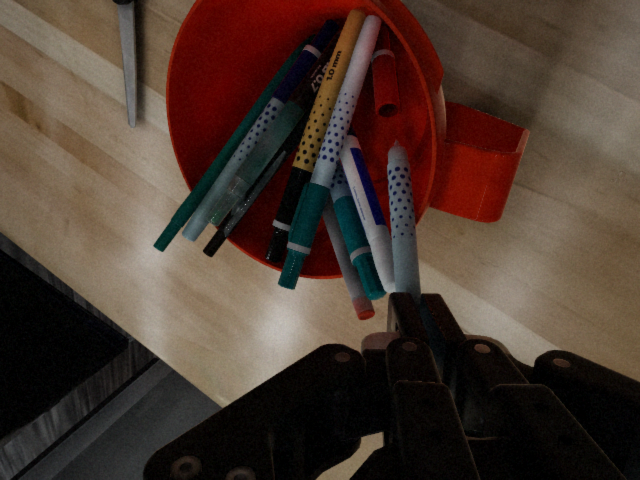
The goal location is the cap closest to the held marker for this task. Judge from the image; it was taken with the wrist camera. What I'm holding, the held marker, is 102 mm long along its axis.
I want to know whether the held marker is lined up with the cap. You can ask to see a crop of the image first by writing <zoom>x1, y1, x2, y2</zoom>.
<zoom>330, 70, 480, 220</zoom>
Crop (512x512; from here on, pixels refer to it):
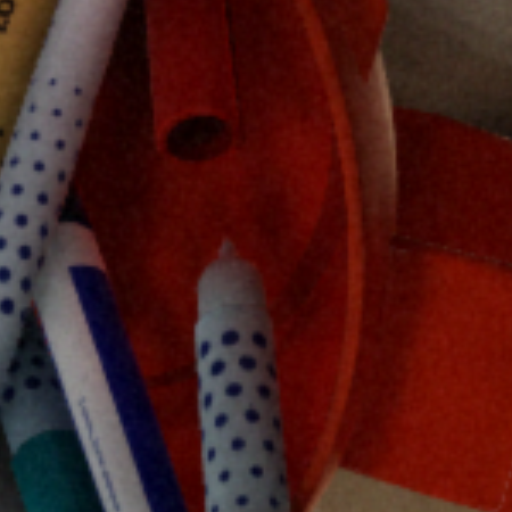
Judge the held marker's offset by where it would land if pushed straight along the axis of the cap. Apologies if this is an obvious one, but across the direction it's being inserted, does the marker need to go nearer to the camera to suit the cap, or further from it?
nearer
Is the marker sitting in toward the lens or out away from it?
out
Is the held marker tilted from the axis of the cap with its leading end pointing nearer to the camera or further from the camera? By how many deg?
further, 3.5 degrees
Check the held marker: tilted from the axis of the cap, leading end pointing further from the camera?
yes
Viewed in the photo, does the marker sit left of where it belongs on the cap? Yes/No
No
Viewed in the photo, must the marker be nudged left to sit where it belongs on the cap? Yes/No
Yes
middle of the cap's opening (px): (199, 139)
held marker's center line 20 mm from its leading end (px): (236, 359)
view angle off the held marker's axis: 49.3 degrees
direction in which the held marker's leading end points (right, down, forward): [0.02, -0.88, 0.48]
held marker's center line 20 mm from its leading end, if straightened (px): (240, 364)
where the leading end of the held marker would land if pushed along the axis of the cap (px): (217, 149)
